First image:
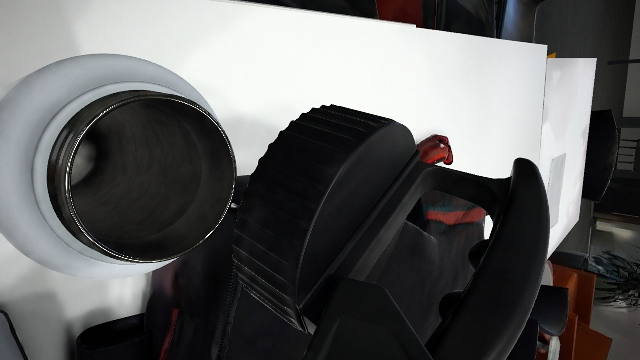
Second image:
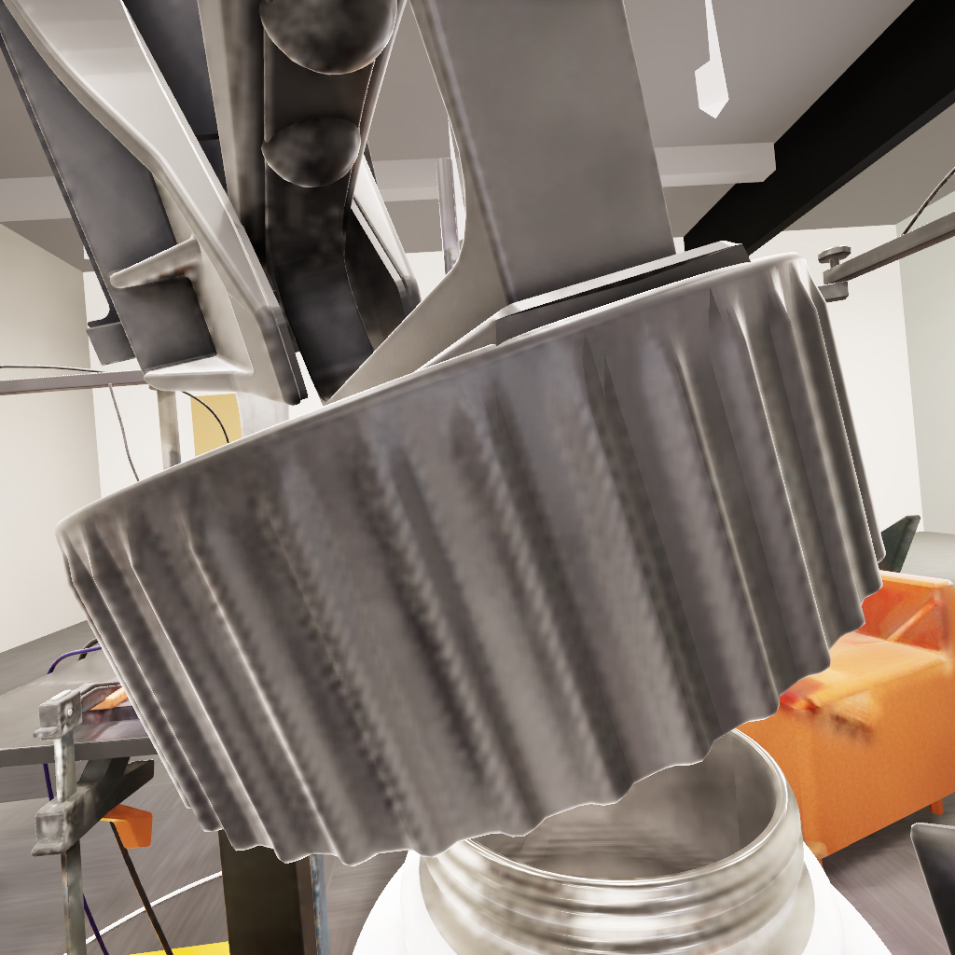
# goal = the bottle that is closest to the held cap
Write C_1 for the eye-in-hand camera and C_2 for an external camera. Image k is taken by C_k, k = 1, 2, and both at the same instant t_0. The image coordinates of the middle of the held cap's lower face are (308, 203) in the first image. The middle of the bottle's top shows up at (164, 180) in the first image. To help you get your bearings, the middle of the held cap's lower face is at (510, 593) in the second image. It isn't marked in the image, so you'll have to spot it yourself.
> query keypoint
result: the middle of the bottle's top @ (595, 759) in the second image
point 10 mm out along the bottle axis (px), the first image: (177, 184)
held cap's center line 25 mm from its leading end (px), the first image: (372, 234)
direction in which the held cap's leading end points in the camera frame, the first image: [-0.80, -0.33, 0.50]
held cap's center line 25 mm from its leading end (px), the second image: (430, 378)
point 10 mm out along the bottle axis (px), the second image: (590, 700)
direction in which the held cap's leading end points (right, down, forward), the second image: [0.34, 0.93, 0.12]
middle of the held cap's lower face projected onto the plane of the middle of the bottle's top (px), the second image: (535, 915)
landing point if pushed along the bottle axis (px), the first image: (248, 189)
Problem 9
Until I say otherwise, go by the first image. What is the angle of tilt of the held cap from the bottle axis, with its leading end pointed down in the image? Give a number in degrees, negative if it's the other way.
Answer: -9.4
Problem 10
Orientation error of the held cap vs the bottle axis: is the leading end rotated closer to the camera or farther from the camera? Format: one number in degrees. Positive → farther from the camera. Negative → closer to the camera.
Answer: -14.8
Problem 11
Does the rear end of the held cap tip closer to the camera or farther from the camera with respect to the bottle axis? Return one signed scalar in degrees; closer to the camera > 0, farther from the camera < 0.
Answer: -14.8
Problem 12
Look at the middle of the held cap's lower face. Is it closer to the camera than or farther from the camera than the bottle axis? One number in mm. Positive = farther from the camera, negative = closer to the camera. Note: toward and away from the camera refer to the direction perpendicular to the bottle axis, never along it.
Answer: 34.2
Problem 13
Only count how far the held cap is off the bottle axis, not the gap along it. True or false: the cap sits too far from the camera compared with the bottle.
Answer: True
